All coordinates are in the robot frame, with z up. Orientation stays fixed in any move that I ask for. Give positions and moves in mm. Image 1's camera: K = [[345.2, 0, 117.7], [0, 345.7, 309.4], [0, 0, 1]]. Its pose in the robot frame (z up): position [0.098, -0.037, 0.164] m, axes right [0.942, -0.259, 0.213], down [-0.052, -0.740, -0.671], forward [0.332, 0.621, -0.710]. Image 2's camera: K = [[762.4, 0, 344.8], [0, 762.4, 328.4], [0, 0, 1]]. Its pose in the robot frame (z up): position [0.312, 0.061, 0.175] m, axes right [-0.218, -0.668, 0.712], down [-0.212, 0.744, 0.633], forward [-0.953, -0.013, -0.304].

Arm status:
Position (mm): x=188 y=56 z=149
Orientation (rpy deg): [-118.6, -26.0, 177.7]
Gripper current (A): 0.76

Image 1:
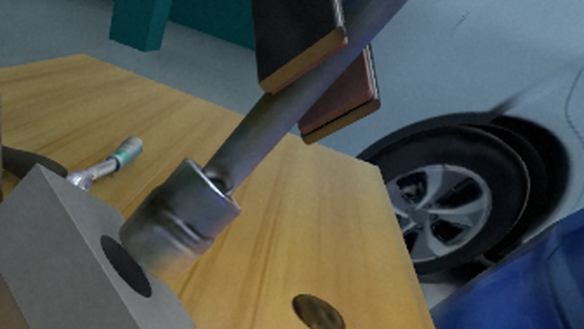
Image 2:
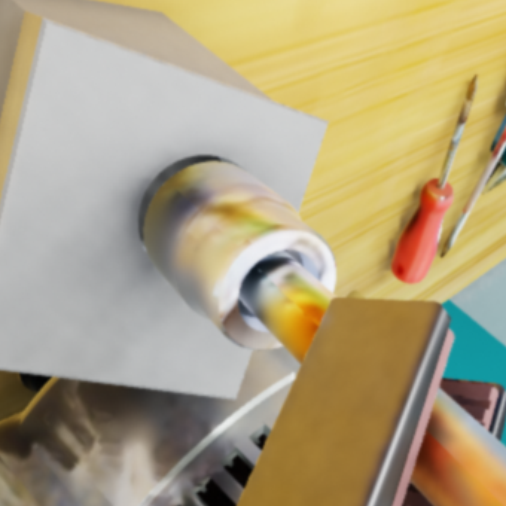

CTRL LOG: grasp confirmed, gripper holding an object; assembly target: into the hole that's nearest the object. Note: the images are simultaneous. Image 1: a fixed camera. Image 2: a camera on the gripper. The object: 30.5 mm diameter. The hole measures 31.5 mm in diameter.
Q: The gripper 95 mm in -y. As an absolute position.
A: x=188 y=-39 z=149
